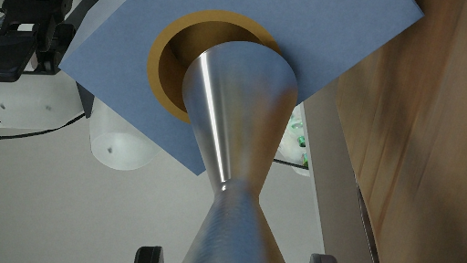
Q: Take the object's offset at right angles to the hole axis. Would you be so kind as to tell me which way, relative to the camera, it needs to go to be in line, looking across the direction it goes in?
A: Toward the camera

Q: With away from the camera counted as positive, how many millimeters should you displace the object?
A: -2.6 mm

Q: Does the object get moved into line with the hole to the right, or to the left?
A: left

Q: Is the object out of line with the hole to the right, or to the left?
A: right

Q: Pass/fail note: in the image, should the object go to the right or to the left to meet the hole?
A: To the left
